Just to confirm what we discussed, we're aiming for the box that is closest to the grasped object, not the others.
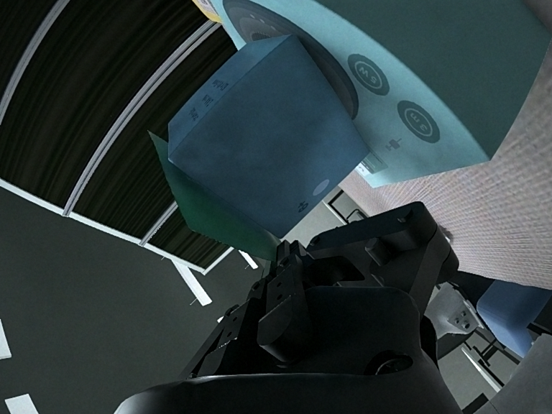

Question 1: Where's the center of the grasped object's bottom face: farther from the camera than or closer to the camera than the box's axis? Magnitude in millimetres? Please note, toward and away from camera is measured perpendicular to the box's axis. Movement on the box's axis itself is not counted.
Can't tell exactly from this view: probably between 11 mm closer and 2 mm farther. I'd look again from closer, or from another side.

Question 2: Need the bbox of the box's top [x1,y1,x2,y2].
[166, 124, 281, 241]

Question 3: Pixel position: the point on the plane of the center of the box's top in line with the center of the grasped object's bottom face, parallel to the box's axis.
[234, 197]

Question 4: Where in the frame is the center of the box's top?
[219, 179]

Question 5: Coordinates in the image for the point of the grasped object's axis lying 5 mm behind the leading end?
[225, 206]

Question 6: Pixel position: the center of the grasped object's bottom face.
[230, 201]

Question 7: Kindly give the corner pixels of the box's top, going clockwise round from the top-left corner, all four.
[166, 124], [247, 189], [281, 241], [166, 161]

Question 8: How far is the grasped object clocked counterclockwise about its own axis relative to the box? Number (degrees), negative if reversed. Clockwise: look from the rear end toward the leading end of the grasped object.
-12
